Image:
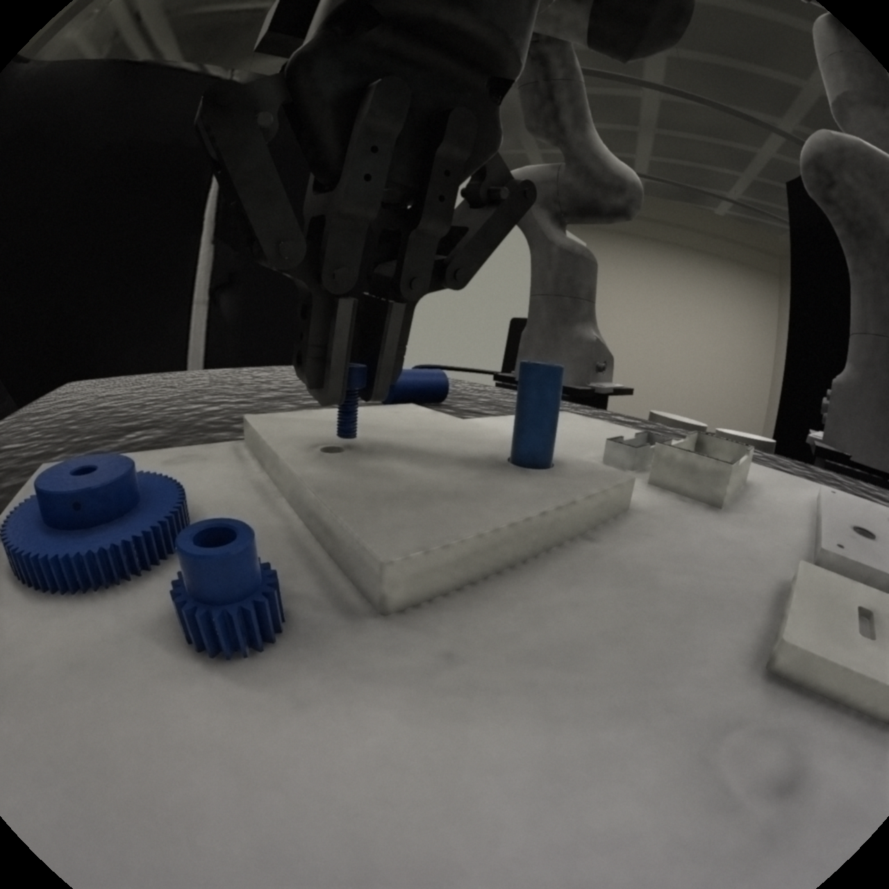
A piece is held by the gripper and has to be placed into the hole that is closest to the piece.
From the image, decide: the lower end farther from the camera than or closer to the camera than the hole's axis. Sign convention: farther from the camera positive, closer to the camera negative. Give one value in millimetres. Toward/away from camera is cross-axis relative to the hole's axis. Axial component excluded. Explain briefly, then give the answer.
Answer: Lower end at x=346, y=436, hole at x=332, y=449
Gap along the axis ≈ 3.4 mm
Pushed straight in, it lands at x=346, y=445
Its miss has a component of 4.0 px farther from the camera
Scale that way ≈ 0.75 px/mm
Offset = 4.0 / 0.75 = 5.3 mm
So: 5.3
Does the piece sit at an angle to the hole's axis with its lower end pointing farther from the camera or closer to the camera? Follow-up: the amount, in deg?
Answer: 1° farther
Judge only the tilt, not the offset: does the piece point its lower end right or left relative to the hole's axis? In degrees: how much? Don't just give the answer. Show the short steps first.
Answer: Lower end at x=346, y=436
20 mm back along its center line: x=349, y=382
If it were straight, that would be at x=347, y=382
The difference has a component of 1.4 px right
At about 2.75 px/mm, that's 1.4 / 2.75 = 0.5 mm
Its top leans asin(0.5 / 20) = 1° that way, so its lower end points left
So: 1° left
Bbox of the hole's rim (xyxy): [320, 445, 344, 452]
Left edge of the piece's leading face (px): x=336, y=436
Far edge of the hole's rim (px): x=332, y=445
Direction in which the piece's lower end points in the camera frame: [-0.10, 0.96, 0.27]
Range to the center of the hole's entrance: 14.5 cm
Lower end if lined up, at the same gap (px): x=332, y=440
